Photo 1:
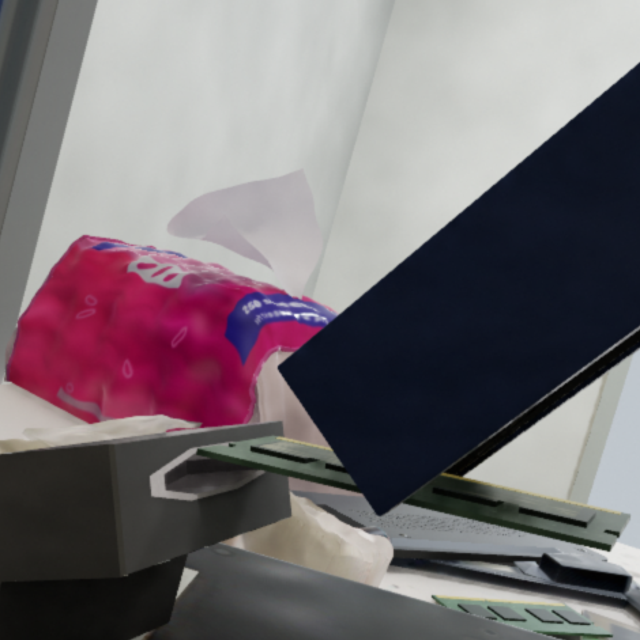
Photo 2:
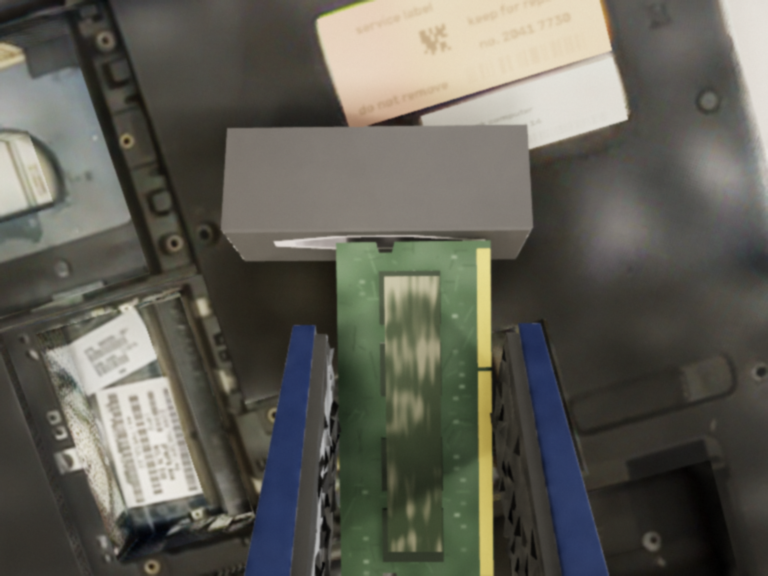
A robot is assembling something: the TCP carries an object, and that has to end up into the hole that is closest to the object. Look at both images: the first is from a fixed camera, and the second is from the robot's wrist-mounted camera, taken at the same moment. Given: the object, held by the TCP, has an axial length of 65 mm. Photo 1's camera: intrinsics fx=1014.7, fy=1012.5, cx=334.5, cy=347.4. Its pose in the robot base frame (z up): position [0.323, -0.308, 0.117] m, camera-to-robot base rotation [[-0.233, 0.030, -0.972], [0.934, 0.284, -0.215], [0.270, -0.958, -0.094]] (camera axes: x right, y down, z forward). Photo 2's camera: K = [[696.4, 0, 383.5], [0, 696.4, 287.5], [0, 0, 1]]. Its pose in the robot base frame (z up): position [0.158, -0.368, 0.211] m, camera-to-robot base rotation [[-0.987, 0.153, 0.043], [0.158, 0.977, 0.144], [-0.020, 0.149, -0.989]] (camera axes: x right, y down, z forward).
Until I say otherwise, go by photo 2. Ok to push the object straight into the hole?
Not yet. Tilt the object's tail end 16° to the near side, pivoting on its leading end. Move the object 6.5 mm left and 3.5 mm to the far side. Then slide it straight in.

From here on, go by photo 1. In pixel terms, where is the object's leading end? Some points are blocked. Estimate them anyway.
(237, 444)

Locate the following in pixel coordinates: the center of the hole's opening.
(216, 469)

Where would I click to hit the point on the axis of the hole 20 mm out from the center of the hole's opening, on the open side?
(326, 460)

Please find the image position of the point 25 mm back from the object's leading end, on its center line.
(372, 475)

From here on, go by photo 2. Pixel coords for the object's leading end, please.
(413, 241)

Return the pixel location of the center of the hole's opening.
(379, 242)

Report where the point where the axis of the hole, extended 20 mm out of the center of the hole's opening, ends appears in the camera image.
(379, 344)

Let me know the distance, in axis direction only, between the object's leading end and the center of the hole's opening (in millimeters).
1.1

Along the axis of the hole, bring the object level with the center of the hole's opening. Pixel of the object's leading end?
(412, 236)

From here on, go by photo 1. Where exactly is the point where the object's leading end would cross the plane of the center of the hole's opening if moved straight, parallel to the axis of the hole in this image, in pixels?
(232, 445)

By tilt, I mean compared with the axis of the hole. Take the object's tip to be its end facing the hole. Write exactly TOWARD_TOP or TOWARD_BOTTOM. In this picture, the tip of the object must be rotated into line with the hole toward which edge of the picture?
TOWARD_BOTTOM

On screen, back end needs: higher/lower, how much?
Higher, 16°

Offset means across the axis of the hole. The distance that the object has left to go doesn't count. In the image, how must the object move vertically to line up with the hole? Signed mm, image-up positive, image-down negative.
-3.8 mm

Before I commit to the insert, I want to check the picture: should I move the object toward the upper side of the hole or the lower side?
Move it toward the lower side in the picture.
